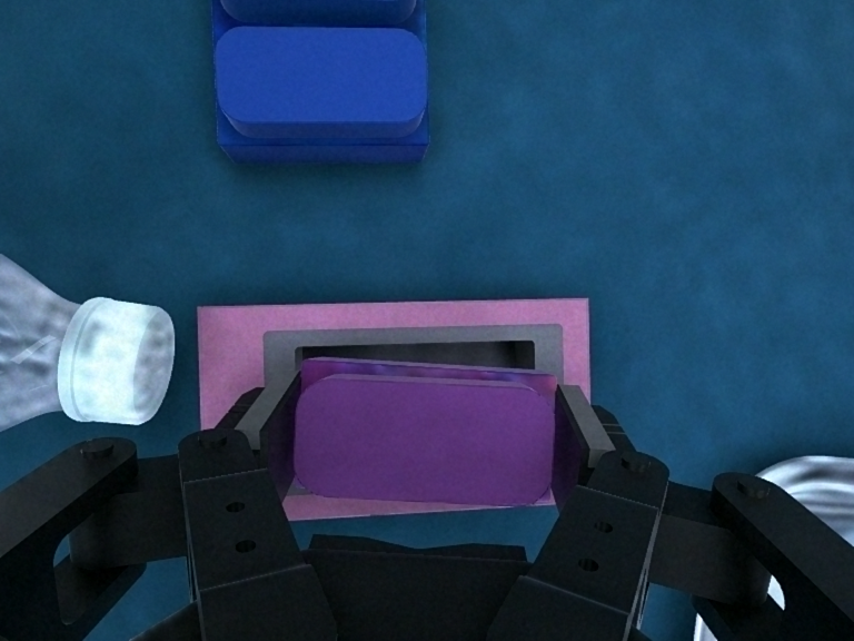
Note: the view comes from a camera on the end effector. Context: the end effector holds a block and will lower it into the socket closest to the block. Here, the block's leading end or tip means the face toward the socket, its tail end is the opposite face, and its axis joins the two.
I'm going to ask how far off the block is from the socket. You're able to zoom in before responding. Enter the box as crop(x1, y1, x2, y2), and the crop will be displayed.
crop(160, 211, 590, 641)
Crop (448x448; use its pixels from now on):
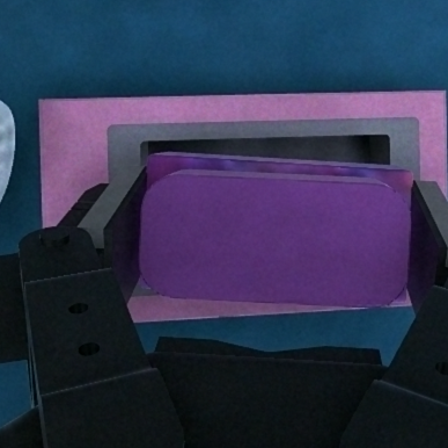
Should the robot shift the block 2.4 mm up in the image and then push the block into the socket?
No. Swing the block's tail end 7 degrees right and 2 degrees down in the image, pivoting on its leading end. Roll it 5 degrees counterclockwise, as seen from its tail end. Then make that move, and guide it straight in.
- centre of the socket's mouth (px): [269, 205]
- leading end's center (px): [278, 216]
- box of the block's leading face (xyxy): [158, 151, 398, 282]
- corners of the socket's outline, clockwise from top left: [140, 141], [389, 133], [392, 265], [143, 278]
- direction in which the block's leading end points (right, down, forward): [0.00, 0.02, 1.00]
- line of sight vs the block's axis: 8 degrees
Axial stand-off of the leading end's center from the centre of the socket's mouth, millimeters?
Hard to tell when looking along the axis: roughly 0 to 11 mm. A side view would settle it.
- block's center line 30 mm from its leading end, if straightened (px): [294, 242]
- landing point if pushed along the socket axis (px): [276, 213]
